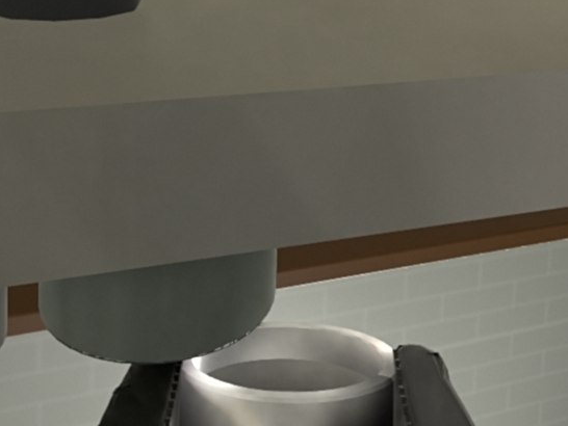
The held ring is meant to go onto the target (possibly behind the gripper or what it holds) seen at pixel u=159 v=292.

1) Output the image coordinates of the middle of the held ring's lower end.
(288, 354)
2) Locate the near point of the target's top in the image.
(147, 366)
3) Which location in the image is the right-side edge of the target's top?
(276, 291)
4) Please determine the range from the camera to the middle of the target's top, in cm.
10.2 cm
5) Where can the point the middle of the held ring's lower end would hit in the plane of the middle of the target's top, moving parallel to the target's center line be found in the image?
(290, 289)
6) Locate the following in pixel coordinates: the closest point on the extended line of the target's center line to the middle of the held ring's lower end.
(159, 359)
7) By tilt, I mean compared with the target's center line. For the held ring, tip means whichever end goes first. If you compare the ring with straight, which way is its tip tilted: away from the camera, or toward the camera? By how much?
Away from the camera, 16 degrees
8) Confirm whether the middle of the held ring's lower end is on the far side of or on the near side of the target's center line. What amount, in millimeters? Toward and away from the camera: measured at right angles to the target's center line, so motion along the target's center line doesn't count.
far side, 0.3 mm
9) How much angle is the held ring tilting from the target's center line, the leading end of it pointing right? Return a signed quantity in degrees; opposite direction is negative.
1
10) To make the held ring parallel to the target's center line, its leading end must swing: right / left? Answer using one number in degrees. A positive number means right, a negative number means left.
-1
